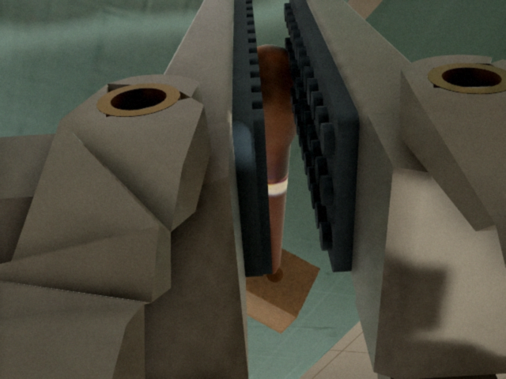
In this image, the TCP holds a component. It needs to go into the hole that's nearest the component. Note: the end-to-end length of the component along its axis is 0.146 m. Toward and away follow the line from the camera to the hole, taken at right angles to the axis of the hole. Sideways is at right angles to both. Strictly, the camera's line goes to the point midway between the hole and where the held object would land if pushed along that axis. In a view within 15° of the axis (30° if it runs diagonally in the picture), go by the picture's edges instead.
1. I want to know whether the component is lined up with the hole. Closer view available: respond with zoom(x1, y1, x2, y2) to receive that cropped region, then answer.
zoom(220, 220, 320, 320)
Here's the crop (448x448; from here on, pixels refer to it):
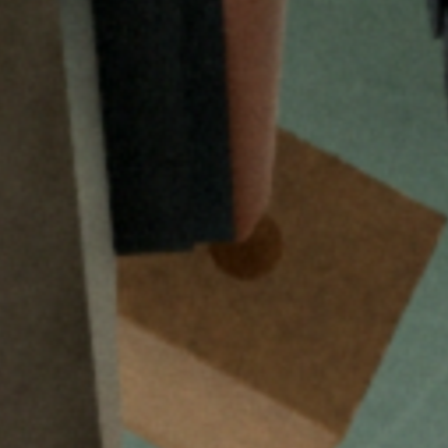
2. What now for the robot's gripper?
Swing the component's tail end 7° right and 4° away from the camera, pivoting on its leading end. Move the component 1.9 mm right and 3.8 mm away from the camera. Then guide it straight in.
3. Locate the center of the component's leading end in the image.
(233, 224)
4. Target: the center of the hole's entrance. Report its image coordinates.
(245, 243)
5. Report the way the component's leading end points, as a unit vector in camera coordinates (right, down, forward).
[0.04, 0.39, 0.92]
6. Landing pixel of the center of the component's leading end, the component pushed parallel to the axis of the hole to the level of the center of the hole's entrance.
(212, 266)
